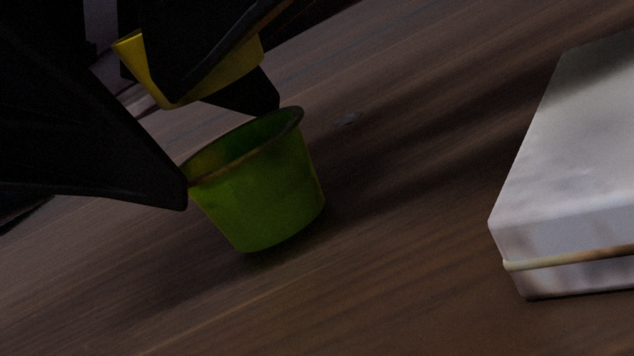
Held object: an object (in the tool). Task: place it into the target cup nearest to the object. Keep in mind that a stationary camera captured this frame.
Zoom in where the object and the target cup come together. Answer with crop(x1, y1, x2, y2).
crop(140, 0, 380, 240)
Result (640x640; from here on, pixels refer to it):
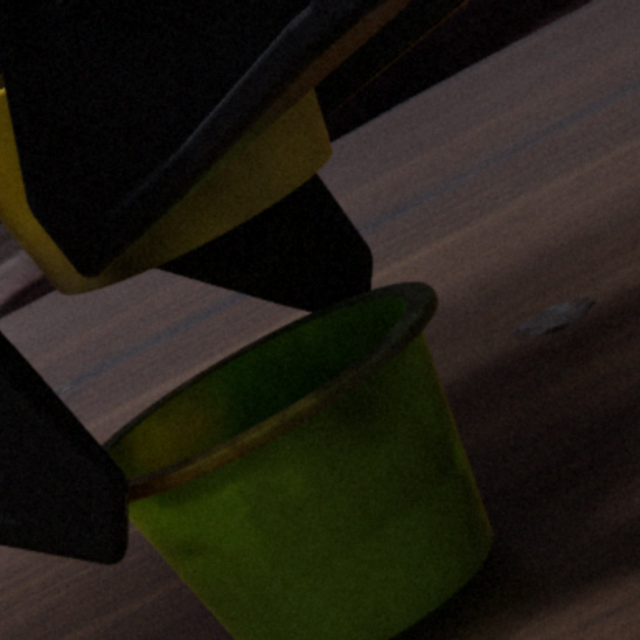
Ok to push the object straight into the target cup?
Not yet. Tilt the object's rear end 2.6 degrees away from the camera, pivoting on its bottom. Shift the object 5 mm left and 8 mm towards the camera. Then push it straight in.
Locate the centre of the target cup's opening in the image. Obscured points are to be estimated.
[251, 383]
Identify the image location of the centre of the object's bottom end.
[196, 219]
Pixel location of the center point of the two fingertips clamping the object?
[170, 166]
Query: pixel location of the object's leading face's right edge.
[333, 147]
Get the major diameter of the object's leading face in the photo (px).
311 px
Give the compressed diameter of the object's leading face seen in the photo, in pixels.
48 px
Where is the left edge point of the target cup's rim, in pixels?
[100, 469]
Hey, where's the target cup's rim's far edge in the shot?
[237, 355]
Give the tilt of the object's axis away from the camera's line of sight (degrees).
81.3 degrees
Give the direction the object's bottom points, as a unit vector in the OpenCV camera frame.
[0.43, 0.84, 0.34]
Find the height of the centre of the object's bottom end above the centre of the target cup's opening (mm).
22 mm
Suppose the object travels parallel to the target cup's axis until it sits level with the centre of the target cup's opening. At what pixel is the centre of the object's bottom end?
[275, 358]
